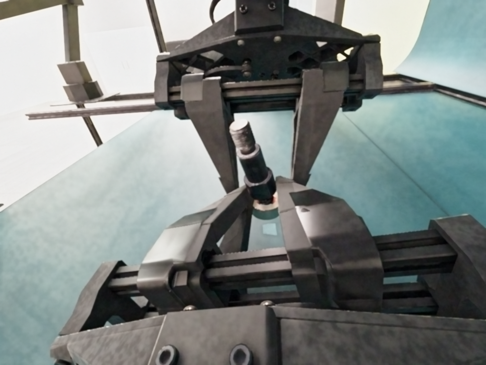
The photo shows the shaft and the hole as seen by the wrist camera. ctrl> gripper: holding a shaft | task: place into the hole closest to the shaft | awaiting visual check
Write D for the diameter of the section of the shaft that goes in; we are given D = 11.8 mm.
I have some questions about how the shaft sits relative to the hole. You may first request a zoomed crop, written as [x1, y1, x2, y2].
[230, 150, 330, 250]
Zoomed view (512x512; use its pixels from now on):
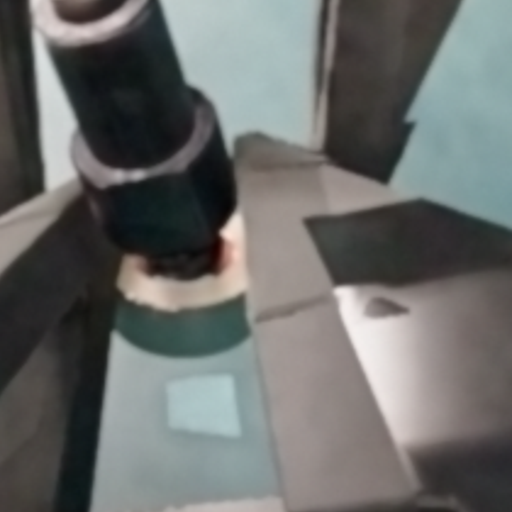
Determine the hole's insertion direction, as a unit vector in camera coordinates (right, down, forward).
[0.09, 0.82, 0.56]
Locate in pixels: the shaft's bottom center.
[186, 255]
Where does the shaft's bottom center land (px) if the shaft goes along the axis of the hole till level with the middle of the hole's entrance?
[187, 267]
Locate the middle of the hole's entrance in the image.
[182, 252]
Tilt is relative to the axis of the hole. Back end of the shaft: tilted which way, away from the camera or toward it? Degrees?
Toward the camera, 11.7°
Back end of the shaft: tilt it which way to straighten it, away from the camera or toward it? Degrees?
Away from the camera, 11.7°
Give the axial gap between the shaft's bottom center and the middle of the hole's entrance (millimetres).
2.3 mm
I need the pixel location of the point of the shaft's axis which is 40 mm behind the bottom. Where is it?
[111, 53]
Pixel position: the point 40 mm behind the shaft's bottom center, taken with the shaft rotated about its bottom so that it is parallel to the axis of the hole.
[179, 8]
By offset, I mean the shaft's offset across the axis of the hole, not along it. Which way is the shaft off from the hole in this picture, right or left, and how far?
Right, 0.6 mm
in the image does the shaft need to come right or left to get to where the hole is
left
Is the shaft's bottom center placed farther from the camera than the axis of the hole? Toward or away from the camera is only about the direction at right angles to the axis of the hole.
No
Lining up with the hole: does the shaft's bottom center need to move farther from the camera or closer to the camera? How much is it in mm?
Farther, 3.6 mm
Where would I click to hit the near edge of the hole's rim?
[183, 286]
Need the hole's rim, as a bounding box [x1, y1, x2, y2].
[131, 221, 234, 285]
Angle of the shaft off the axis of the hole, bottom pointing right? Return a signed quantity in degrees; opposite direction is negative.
12.0
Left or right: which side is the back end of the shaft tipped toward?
Left
